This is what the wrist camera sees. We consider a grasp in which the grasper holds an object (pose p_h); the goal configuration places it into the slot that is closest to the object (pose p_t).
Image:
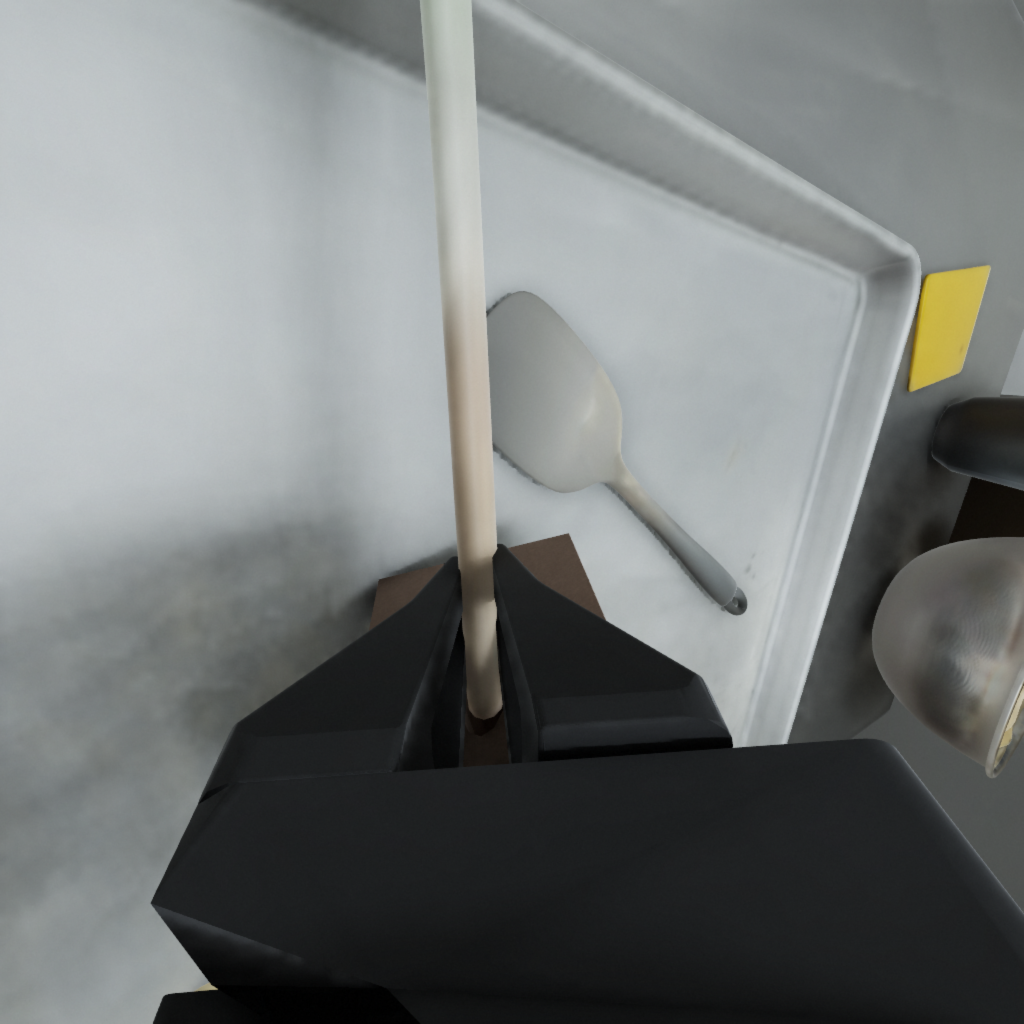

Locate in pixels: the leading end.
[486, 703]

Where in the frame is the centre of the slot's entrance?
[484, 690]

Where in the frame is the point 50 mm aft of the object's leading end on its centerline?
[475, 506]

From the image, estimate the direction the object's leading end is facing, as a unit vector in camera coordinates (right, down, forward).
[0.04, 0.97, 0.25]

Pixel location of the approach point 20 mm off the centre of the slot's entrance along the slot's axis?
[464, 632]

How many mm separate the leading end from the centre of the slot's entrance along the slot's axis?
1.0 mm

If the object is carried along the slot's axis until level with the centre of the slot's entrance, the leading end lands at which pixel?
[487, 706]

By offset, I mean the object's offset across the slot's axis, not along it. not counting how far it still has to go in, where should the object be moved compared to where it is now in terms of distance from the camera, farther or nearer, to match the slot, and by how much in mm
farther, 5.2 mm

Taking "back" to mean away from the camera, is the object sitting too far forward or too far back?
too far forward

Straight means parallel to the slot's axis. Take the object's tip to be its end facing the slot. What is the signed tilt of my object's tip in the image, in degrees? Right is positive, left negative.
-13°

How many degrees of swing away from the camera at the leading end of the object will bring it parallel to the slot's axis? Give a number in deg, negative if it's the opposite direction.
11

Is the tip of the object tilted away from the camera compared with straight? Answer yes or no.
no
